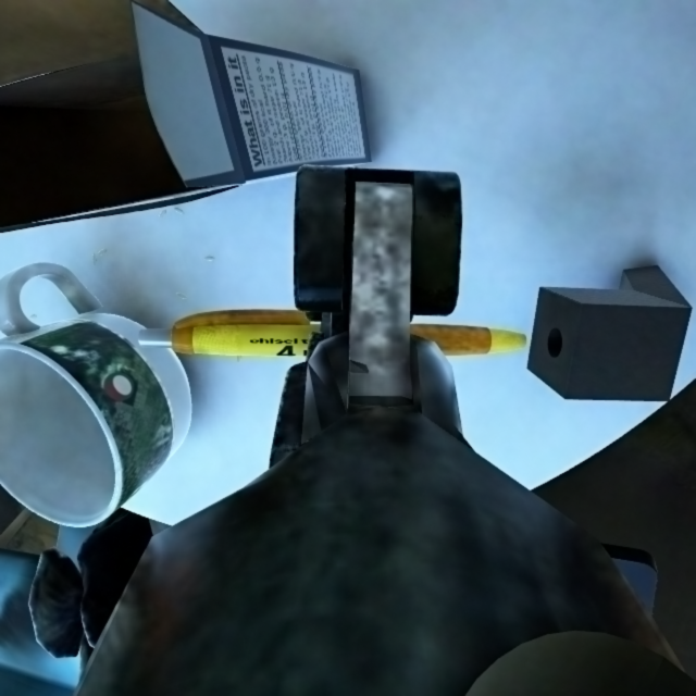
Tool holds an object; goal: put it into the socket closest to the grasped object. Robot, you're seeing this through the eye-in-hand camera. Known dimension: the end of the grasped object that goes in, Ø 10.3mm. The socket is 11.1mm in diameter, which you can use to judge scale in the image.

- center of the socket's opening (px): (554, 342)
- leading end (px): (524, 340)
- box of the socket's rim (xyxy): [547, 327, 562, 357]
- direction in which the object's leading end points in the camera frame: [1.00, 0.00, 0.09]
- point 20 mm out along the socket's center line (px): (501, 341)
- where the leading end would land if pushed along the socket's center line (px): (550, 341)
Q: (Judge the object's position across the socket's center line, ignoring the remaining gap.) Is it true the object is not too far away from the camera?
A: No
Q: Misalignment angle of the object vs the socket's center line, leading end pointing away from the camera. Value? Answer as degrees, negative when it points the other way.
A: 1
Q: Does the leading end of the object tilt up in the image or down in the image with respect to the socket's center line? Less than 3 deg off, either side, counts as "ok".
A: ok
